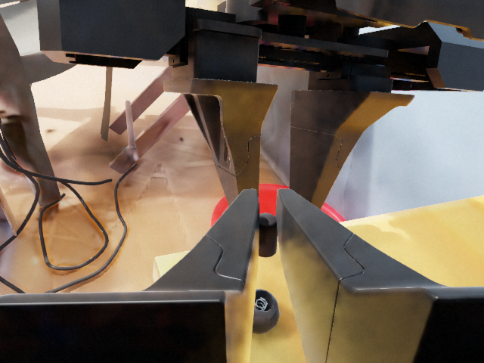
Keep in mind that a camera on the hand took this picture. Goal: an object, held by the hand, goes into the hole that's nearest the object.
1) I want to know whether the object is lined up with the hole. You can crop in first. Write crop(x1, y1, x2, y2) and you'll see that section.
crop(170, 160, 370, 360)
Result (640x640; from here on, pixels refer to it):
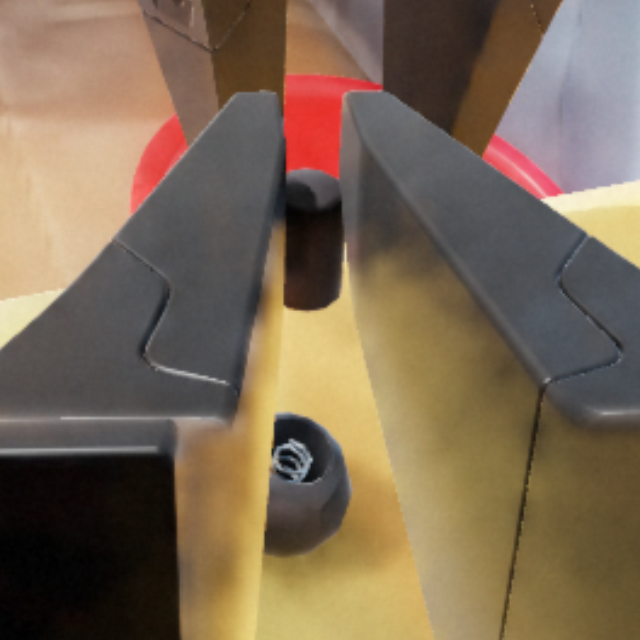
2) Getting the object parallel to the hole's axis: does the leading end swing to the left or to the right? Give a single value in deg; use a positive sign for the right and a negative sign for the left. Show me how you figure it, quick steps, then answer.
Leading end at x=304, y=289
10 mm back along its center line: x=307, y=210
If it were straight, that would be at x=329, y=220
The difference has a component of 24.0 px to the left
At about 10.17 px/mm, that's 24.0 / 10.17 = 2.4 mm
Its back end leans asin(2.4 / 10) = 14° that way, so its leading end points to the right
Answer: -14
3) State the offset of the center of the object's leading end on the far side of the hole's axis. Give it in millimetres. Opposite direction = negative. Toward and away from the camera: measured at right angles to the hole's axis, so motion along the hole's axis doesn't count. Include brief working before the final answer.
Leading end at x=304, y=289, hole at x=296, y=450
Gap along the axis ≈ 35.7 mm
Pushed straight in, it lands at x=234, y=488
Its miss has a component of 59.6 px nearer to the camera
Scale that way ≈ 6.75 px/mm
Offset = 59.6 / 6.75 = 8.8 mm
Answer: -8.8
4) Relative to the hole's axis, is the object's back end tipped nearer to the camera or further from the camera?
Further
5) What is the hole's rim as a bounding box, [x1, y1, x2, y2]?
[261, 419, 330, 482]
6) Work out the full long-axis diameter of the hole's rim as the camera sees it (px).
73
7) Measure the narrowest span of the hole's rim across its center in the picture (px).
58
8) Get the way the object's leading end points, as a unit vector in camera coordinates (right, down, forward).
[0.00, 0.88, 0.47]
